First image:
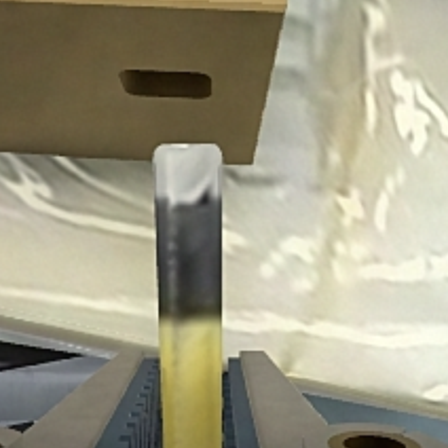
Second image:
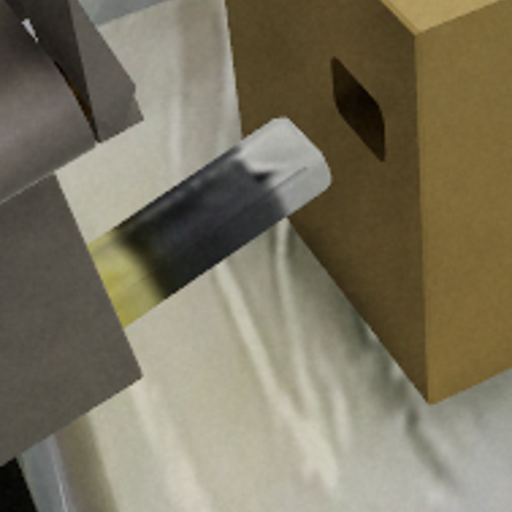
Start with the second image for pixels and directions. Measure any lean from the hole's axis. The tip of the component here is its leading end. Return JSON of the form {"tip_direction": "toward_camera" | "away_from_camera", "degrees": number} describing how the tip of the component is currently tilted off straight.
{"tip_direction": "toward_camera", "degrees": 7}
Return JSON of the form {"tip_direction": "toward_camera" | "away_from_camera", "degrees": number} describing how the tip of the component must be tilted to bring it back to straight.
{"tip_direction": "away_from_camera", "degrees": 7}
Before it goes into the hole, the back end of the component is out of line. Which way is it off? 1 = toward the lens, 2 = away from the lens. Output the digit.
2
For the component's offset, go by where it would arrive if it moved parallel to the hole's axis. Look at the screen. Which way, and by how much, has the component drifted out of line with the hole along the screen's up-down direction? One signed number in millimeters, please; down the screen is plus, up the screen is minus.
+2.0 mm
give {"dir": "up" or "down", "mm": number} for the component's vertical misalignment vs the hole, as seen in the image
{"dir": "down", "mm": 2.0}
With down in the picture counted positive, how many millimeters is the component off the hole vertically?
2.0 mm
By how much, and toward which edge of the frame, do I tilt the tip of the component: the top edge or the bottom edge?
12° toward the bottom edge
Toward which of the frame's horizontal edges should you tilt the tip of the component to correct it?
Toward the bottom edge
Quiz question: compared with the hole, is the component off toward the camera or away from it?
Toward it
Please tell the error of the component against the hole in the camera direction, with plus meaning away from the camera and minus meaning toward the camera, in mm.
-2.9 mm
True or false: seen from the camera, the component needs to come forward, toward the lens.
False
